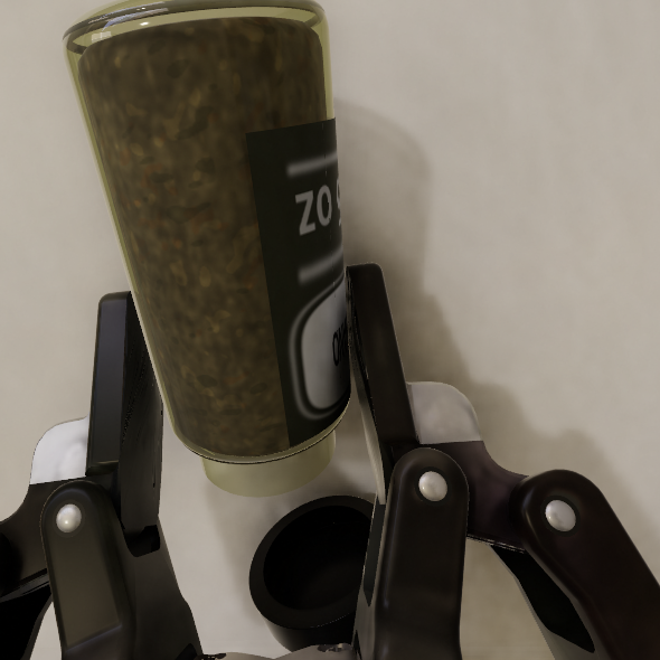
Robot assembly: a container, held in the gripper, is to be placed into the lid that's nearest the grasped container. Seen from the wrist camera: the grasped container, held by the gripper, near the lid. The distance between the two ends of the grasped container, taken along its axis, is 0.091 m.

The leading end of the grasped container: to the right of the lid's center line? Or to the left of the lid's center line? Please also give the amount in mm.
right, 0.4 mm

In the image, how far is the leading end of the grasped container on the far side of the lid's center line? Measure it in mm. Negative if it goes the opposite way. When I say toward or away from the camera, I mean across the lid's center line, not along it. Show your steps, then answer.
Leading end at (267, 443), lid at (318, 551)
Gap along the axis ≈ 40.5 mm
Pushed straight in, it lands at (324, 559)
Its miss has a component of 9.3 px to the near side
Scale that way ≈ 2.68 px/mm
Offset = 9.3 / 2.68 = 3.5 mm
So: -3.5

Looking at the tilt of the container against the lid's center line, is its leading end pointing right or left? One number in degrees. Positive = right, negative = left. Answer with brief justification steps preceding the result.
Leading end at (267, 443)
50 mm back along its center line: (235, 255)
If it were straight, that would be at (179, 263)
The difference has a component of 51.1 px right
At about 4.67 px/mm, that's 51.1 / 4.67 = 10.9 mm
Its rear end leans asin(10.9 / 50) = 13° that way, so its leading end points left
So: -13

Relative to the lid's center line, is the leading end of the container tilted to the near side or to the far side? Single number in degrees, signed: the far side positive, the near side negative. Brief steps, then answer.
If it were straight, the container would be seen about 61° from end-on
It's seen about 49° from end-on
Its rear end leans 61 - 49 = 12° to the near side, so its leading end points to the far side
So: 12

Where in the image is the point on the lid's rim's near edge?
(342, 599)

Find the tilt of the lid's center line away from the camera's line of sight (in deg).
47°
